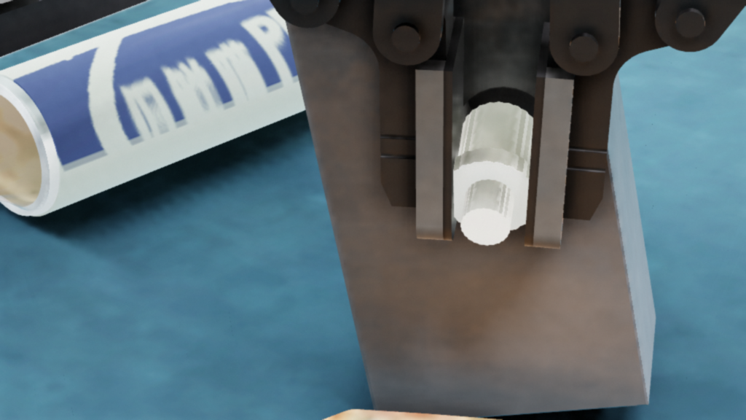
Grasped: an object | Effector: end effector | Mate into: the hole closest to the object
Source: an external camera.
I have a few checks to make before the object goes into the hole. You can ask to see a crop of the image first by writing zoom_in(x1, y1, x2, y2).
zoom_in(400, 0, 680, 280)
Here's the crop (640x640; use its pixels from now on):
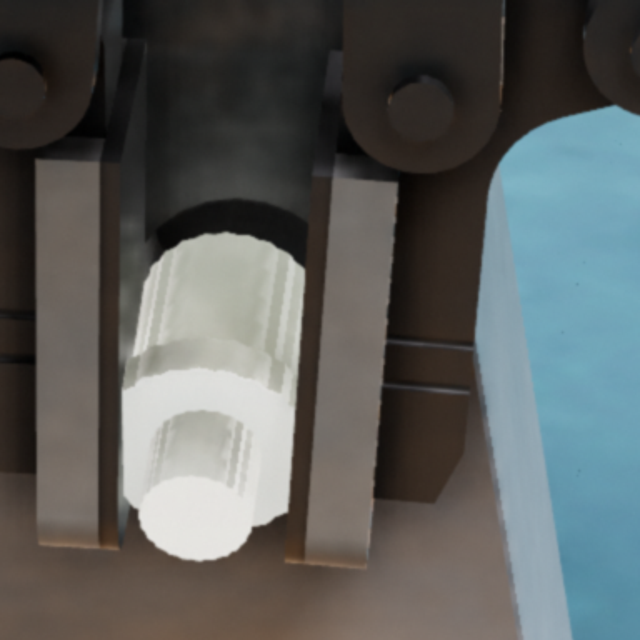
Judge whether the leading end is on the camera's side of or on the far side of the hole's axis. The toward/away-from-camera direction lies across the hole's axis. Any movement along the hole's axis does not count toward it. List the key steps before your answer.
Leading end at [231, 296], hole at [239, 299]
Gap along the axis ≈ 3.7 mm
Pushed straight in, it lands at [235, 277]
Its miss has a component of 20.6 px towards the camera
Scale that way ≈ 10.56 px/mm
Offset = 20.6 / 10.56 = 2.0 mm
So: camera's side
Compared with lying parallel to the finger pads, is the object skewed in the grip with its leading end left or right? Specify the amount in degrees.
right, 1°
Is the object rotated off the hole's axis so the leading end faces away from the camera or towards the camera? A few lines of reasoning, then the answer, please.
Leading end at [231, 296]
20 mm back along its center line: [205, 453]
If it were straight, that would be at [205, 406]
The difference has a component of 48.9 px away from the camera
At about 10.91 px/mm, that's 48.9 / 10.91 = 4.5 mm
Its tail end leans asin(4.5 / 20) = 13° that way, so its leading end points towards the camera
So: towards
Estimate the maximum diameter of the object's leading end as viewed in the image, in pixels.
177 px
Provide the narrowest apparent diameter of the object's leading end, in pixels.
135 px
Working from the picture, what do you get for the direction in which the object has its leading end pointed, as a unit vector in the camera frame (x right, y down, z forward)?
[0.15, -0.66, 0.73]
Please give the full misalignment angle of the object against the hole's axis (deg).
13°
